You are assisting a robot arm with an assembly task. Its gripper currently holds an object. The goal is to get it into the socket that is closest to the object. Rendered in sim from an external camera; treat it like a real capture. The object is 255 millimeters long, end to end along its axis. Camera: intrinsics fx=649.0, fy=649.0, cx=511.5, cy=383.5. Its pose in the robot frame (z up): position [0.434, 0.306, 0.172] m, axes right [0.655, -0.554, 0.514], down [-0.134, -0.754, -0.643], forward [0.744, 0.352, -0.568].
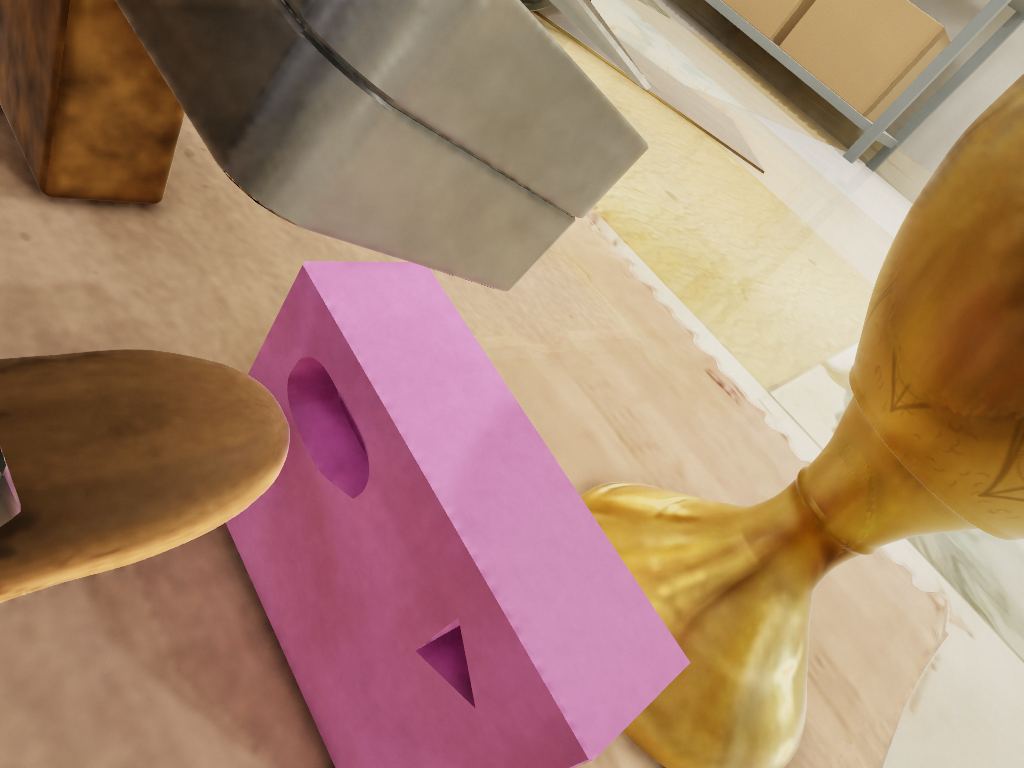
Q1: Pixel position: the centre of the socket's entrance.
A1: (325, 428)
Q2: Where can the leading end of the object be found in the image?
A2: (281, 420)
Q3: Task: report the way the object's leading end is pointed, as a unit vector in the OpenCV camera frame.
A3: [0.66, -0.14, 0.74]
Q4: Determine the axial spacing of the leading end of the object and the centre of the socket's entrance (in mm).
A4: 9.1 mm
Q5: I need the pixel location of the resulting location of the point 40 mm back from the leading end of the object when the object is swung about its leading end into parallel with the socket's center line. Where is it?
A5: (43, 465)
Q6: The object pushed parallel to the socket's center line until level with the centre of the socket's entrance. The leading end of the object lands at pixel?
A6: (321, 412)
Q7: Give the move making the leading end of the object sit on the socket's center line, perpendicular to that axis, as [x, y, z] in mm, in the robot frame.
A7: [0.0, -3.2, -1.3]
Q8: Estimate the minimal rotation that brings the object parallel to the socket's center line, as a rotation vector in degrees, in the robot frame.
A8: [0, 1, 0]
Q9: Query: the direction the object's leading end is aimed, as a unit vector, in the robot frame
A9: [1.00, 0.01, 0.01]
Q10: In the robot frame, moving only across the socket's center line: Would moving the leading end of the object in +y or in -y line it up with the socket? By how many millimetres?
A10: -y, 3.2 mm
